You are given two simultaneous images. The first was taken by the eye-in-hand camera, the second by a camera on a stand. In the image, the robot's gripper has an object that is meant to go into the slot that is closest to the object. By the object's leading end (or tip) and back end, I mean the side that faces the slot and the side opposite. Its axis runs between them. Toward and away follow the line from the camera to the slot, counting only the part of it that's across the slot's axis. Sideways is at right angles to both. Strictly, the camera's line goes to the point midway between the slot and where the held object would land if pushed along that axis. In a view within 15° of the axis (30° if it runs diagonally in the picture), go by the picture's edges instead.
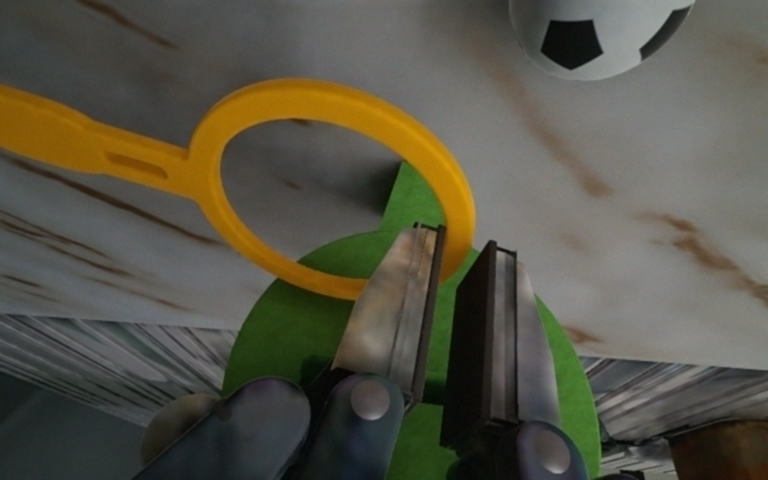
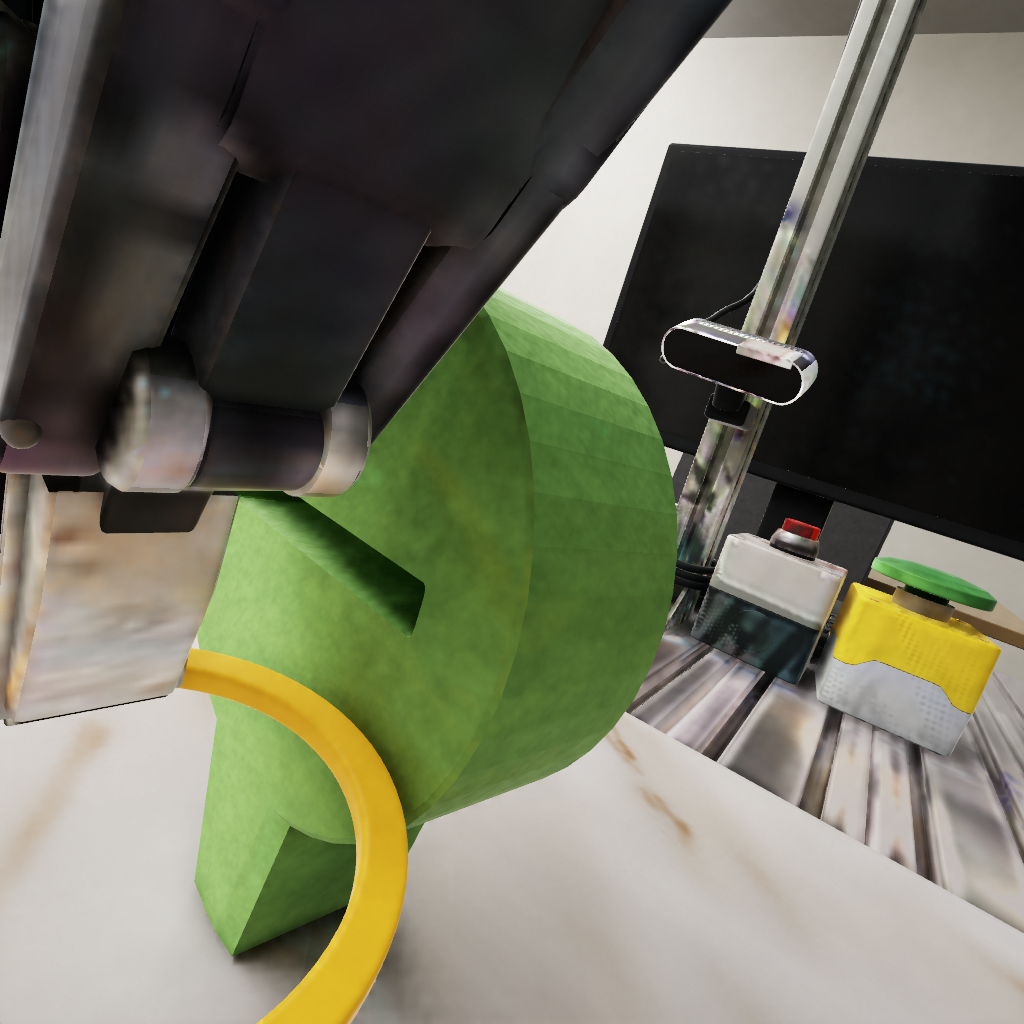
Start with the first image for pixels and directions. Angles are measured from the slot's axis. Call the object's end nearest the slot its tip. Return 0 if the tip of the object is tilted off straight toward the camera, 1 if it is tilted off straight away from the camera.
0

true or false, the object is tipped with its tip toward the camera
true

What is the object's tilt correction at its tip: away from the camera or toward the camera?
The tip needs 3° away from the camera.

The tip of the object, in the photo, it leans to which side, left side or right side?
right

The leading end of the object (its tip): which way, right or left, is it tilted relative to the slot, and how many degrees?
Right, 2°

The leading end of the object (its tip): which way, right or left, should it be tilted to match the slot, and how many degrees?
Left, 2°

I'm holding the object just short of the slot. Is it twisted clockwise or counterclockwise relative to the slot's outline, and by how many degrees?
Clockwise, 8 degrees.

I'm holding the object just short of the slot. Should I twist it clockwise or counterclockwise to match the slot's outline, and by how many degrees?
Counterclockwise, 8 degrees.

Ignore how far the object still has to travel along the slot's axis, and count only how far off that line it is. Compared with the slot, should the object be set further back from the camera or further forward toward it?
Further forward

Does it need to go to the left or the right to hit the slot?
right

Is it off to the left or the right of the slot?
left
